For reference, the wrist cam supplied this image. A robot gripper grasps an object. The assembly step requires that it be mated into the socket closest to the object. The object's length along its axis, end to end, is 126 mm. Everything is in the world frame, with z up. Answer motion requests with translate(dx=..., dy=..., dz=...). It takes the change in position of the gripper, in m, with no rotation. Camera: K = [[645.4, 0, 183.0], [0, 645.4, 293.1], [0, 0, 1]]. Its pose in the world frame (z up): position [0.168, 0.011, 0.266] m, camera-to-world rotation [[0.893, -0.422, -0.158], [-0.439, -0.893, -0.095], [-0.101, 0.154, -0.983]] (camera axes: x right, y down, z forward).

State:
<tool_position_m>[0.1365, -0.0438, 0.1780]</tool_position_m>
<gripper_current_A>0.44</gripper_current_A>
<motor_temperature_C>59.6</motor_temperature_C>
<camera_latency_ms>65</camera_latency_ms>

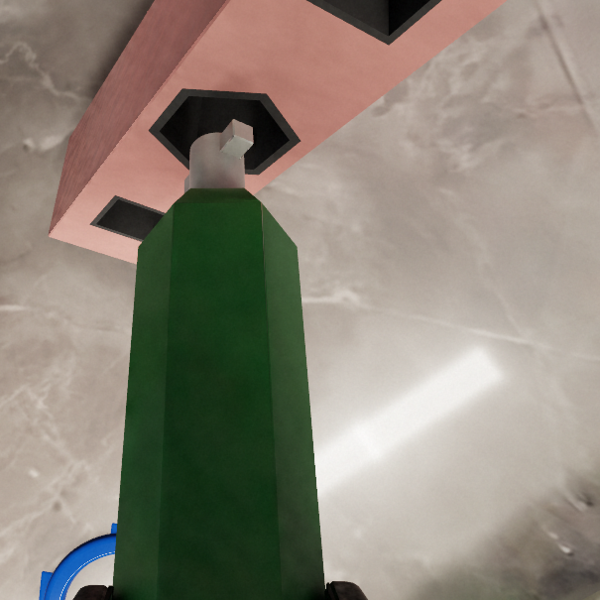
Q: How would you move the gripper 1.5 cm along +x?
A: translate(dx=0.0150, dy=0.0000, dz=0.0000)
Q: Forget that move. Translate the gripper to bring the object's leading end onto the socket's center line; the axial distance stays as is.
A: translate(dx=-0.0023, dy=-0.0051, dz=-0.0090)
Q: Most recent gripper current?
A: 0.44 A
